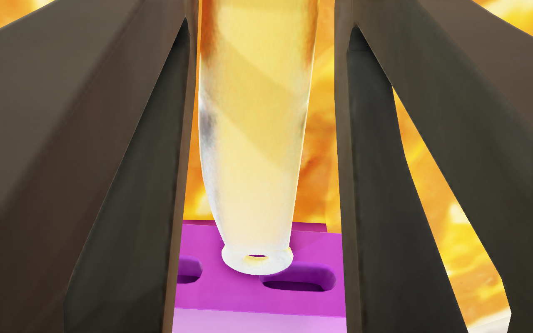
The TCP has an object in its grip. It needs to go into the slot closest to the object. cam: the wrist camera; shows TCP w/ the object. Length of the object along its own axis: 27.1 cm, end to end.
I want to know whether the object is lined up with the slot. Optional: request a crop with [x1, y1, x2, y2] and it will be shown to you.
[130, 83, 380, 333]
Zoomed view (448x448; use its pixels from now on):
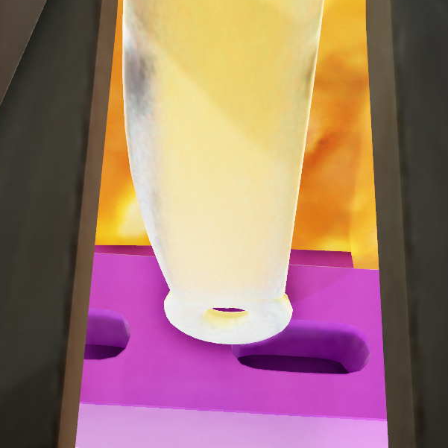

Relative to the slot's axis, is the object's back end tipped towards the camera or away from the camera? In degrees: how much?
away, 8 degrees

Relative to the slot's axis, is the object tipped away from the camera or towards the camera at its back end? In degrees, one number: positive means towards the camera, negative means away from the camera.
-8

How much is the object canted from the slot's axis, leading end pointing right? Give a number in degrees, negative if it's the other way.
+2

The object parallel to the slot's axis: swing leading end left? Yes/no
yes
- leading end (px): [227, 337]
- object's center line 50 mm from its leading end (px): [230, 169]
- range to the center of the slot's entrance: 14.9 cm
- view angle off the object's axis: 26 degrees
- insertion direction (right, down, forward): [-0.04, 0.51, 0.86]
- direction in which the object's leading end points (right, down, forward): [-0.02, 0.63, 0.77]
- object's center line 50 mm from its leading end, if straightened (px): [235, 217]
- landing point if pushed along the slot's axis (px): [227, 342]
